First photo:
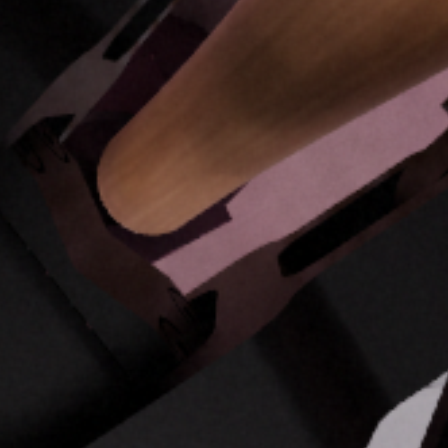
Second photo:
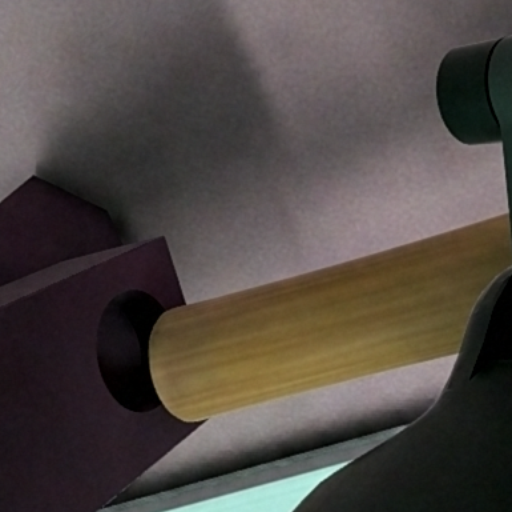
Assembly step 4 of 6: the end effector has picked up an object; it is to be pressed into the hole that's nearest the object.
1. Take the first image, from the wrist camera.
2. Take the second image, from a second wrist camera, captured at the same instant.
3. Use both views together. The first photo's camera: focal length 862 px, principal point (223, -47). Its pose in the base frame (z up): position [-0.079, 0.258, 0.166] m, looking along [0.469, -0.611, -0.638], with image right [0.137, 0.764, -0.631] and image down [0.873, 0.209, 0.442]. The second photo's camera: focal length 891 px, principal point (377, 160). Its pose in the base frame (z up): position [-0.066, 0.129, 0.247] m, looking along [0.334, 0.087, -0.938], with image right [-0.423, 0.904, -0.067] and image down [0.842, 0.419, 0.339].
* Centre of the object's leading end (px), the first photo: (149, 179)
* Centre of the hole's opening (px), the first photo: (111, 166)
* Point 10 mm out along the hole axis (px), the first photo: (117, 159)
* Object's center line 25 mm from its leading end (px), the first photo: (181, 153)
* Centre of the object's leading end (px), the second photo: (178, 366)
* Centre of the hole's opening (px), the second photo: (139, 349)
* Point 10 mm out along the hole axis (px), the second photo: (173, 343)
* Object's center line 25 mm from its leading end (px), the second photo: (270, 341)
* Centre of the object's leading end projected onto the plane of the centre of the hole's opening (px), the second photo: (164, 368)
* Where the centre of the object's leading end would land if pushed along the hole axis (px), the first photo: (145, 182)
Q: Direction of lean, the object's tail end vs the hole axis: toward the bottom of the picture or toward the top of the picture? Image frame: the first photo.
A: Up
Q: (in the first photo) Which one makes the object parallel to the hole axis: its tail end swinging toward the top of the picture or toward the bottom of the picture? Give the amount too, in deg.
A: 5 degrees down
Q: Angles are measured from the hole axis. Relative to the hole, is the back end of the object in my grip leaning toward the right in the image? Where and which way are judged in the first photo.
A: Yes
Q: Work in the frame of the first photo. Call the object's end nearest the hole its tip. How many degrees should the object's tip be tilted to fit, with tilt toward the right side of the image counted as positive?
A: 5°
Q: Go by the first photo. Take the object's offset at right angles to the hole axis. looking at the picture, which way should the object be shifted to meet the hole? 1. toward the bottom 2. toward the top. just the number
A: 2
